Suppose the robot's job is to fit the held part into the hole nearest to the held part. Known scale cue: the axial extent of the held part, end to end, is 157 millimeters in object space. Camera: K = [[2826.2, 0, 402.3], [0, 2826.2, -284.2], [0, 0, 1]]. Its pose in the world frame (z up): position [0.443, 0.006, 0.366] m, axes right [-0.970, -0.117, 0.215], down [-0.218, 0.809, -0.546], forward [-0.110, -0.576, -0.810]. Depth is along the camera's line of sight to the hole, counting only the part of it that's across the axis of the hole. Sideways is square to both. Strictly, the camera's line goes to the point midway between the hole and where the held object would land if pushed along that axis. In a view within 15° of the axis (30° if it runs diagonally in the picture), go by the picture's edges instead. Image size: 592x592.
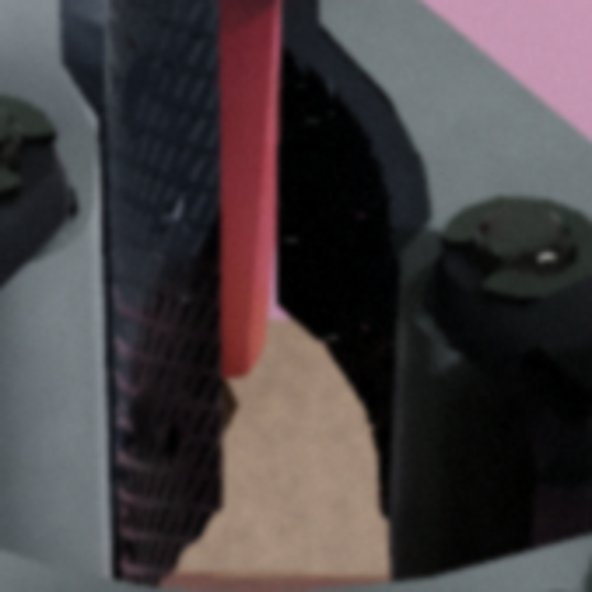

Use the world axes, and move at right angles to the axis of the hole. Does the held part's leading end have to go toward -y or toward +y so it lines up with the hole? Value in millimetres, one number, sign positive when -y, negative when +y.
-6.8

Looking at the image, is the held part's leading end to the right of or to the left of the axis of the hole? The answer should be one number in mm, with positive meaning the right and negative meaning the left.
1.9

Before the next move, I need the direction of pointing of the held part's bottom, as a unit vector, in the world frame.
[-0.13, -0.18, -0.98]

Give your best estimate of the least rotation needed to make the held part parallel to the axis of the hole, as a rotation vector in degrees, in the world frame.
[10, -7, 0]

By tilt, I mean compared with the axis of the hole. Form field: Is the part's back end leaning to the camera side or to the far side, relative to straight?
The back end leans 12° to the camera side.

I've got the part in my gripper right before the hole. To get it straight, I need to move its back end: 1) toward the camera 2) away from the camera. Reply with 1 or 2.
2

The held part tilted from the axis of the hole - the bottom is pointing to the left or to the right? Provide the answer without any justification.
Right

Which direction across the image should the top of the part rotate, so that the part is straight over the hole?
Right

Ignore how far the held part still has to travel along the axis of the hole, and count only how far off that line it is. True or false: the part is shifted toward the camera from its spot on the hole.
False

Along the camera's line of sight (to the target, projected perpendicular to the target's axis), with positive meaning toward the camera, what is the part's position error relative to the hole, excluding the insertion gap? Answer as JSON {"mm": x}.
{"mm": -7.5}

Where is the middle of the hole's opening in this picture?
(183, 403)

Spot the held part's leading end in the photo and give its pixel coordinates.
(227, 344)

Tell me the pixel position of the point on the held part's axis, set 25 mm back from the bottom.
(229, 294)

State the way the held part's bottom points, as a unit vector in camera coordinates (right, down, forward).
[-0.07, 0.42, 0.91]

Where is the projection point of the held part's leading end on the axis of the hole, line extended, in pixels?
(187, 393)

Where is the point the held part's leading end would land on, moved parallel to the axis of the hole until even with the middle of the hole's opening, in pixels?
(223, 353)

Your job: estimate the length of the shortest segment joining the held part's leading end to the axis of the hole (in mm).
7.7 mm
